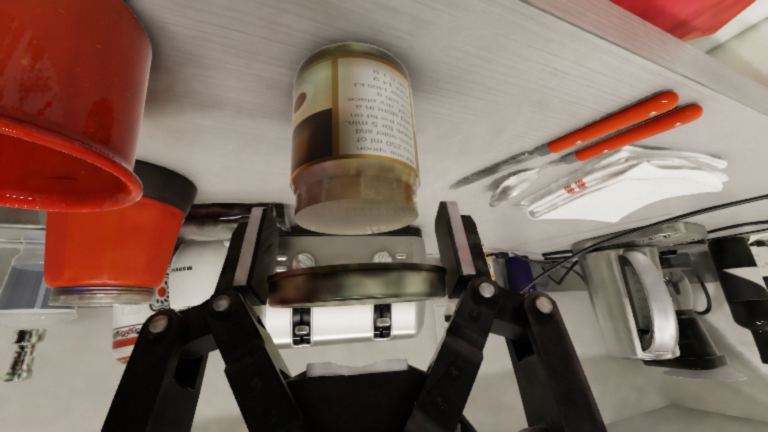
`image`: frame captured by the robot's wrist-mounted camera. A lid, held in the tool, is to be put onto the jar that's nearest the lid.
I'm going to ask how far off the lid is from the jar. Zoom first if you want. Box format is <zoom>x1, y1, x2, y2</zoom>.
<zoom>210, 0, 570, 360</zoom>
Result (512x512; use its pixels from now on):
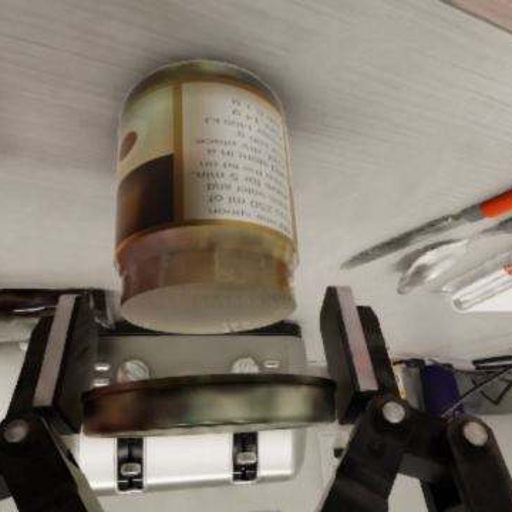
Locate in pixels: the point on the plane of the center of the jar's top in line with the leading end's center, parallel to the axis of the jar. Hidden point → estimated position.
[208, 287]
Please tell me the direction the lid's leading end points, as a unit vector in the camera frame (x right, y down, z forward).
[-0.06, -0.96, 0.29]
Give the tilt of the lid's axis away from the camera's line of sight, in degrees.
84
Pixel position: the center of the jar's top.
[209, 312]
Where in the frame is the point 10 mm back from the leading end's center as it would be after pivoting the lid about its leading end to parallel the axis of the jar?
[212, 426]
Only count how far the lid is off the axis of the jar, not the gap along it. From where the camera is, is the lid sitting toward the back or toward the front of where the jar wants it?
front
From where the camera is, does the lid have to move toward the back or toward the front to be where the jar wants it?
back
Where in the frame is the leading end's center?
[211, 392]
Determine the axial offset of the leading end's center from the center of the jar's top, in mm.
34
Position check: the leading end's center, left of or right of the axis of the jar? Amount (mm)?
0 mm
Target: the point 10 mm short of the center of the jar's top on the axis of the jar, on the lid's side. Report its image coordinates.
[210, 337]
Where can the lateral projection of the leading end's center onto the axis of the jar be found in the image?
[212, 401]
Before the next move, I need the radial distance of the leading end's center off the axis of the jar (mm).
29
